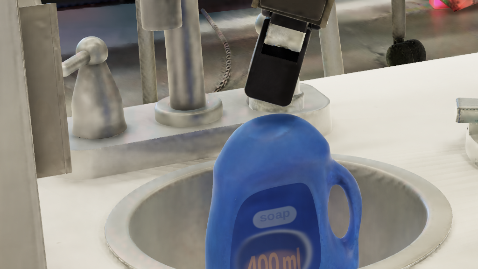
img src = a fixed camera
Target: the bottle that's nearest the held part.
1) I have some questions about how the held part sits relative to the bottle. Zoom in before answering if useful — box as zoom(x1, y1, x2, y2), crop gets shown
zoom(240, 50, 340, 150)
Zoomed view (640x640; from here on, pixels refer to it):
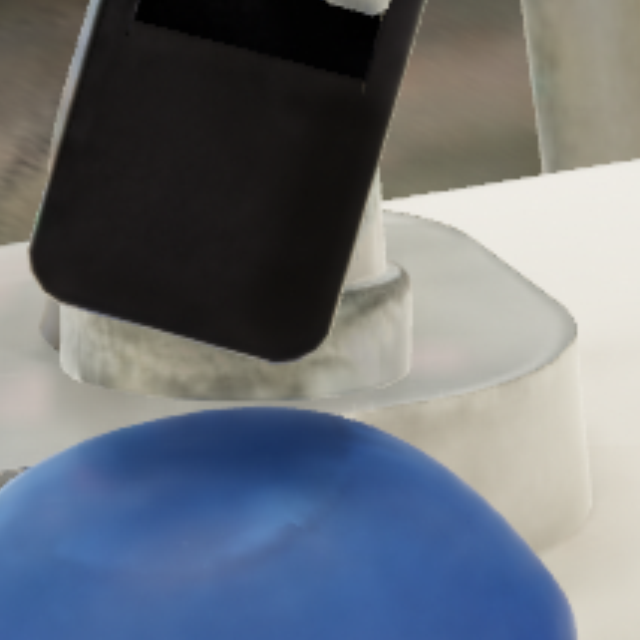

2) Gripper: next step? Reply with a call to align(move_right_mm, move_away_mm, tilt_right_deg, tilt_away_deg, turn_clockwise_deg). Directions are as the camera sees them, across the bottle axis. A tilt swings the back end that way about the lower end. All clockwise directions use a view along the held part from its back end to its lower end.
align(0.0, -4.1, -3, -9, 0)

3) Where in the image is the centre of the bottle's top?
(238, 428)

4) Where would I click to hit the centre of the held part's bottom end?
(235, 370)

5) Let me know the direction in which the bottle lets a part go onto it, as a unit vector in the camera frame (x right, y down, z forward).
[0.06, 0.94, 0.35]

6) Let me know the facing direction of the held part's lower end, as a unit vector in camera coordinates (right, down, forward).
[0.00, 0.98, 0.20]

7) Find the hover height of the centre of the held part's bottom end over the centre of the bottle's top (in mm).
3.0

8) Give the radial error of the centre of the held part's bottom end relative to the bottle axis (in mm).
4.1
